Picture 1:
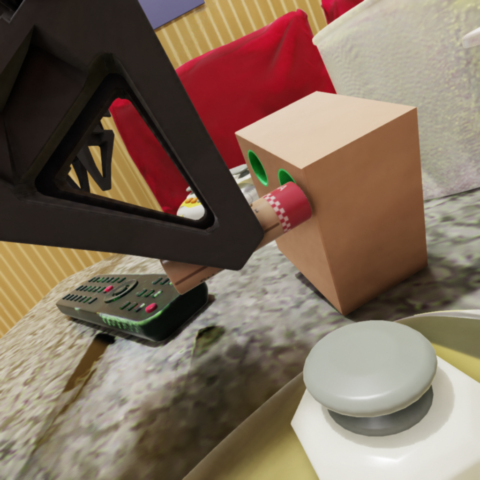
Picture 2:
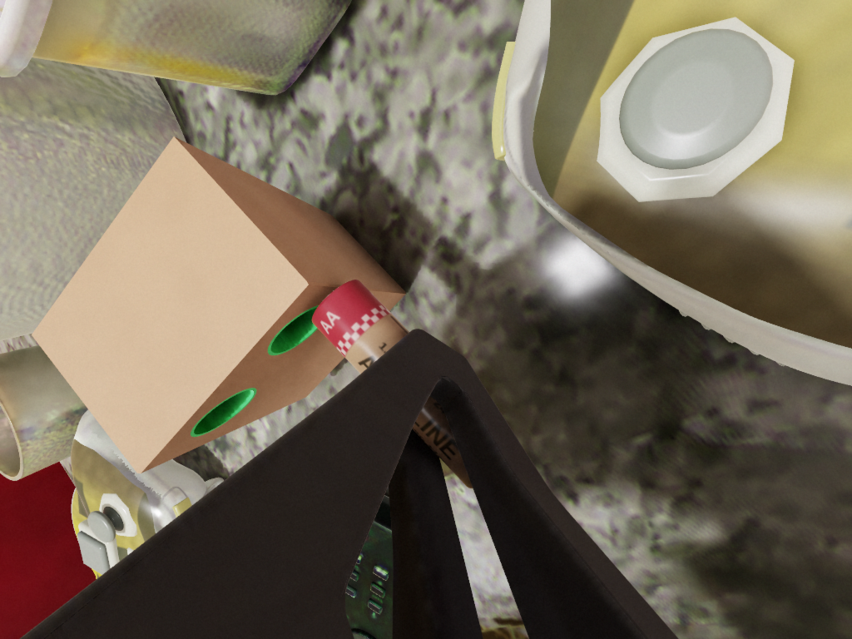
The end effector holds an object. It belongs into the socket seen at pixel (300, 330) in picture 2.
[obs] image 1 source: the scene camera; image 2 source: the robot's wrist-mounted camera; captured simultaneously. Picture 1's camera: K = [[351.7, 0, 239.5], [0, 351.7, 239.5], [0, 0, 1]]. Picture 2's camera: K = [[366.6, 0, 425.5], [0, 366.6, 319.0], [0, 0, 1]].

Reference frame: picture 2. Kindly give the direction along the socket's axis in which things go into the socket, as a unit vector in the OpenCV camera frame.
[-0.69, -0.72, 0.12]

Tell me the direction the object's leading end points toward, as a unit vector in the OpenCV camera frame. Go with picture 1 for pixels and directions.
[0.86, -0.50, 0.12]

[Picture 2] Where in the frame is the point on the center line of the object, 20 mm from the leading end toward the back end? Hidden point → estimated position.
(393, 360)

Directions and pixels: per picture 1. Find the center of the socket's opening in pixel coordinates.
(290, 190)

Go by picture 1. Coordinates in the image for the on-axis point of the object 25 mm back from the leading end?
(238, 235)

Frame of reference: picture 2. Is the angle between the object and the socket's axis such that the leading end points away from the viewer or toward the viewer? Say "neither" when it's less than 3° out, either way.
neither

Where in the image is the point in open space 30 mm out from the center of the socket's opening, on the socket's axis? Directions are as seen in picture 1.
(218, 229)

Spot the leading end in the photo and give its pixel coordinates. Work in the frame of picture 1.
(302, 198)

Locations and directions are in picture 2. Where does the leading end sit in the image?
(332, 297)

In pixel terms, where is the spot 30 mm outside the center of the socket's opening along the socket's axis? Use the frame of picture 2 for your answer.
(383, 424)

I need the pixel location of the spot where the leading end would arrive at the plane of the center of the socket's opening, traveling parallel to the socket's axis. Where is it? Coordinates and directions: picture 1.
(306, 196)

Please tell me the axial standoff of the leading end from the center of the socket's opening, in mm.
1.4

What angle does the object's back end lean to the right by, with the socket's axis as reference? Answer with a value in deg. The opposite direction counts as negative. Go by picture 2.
1

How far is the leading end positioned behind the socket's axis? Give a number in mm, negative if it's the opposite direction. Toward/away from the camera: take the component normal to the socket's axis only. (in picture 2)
-7.1

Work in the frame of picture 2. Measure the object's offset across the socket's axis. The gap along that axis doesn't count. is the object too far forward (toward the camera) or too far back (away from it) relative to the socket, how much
too far forward, 7.1 mm

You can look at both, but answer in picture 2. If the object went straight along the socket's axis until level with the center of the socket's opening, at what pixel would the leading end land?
(328, 293)

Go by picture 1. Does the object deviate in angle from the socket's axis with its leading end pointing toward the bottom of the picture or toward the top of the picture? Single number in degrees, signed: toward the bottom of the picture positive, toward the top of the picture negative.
-2
